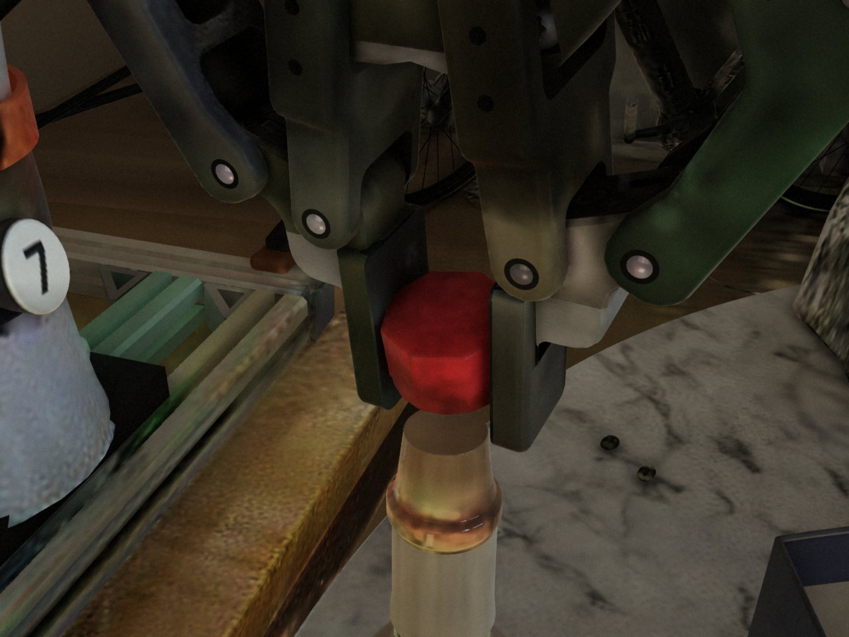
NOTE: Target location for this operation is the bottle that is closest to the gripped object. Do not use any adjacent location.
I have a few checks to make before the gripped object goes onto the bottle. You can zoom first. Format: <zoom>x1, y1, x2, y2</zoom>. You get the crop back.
<zoom>260, 290, 590, 620</zoom>
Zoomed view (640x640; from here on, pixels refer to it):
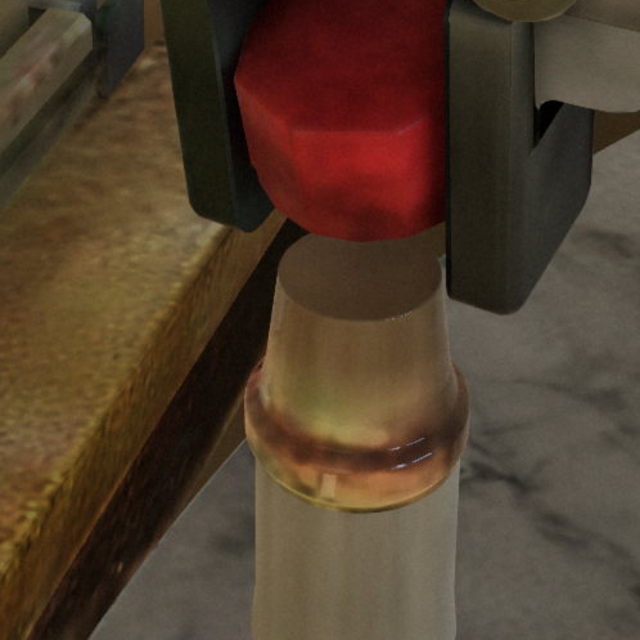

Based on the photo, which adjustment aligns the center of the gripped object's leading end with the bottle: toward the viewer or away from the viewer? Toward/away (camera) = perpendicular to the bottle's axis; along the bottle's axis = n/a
Away

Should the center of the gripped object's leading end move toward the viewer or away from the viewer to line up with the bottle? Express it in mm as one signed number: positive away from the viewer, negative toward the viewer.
9.1

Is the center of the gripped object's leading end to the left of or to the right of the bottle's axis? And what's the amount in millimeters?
Right, 1.6 mm

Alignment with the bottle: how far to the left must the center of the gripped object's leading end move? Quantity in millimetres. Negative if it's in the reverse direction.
1.6

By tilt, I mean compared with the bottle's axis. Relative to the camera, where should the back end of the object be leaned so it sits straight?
Away from the camera

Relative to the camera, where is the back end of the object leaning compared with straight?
Toward the camera

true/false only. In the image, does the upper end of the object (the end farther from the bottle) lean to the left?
true

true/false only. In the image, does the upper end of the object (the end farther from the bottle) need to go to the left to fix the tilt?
false
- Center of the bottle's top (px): (360, 270)
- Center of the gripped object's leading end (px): (377, 148)
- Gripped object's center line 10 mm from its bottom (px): (367, 76)
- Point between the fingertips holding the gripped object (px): (387, 205)
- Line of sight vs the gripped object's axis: 44.1°

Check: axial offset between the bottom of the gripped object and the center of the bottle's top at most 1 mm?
No
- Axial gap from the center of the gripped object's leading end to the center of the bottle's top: 21.9 mm
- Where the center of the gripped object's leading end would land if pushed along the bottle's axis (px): (373, 322)
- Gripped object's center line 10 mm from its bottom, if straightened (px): (379, 61)
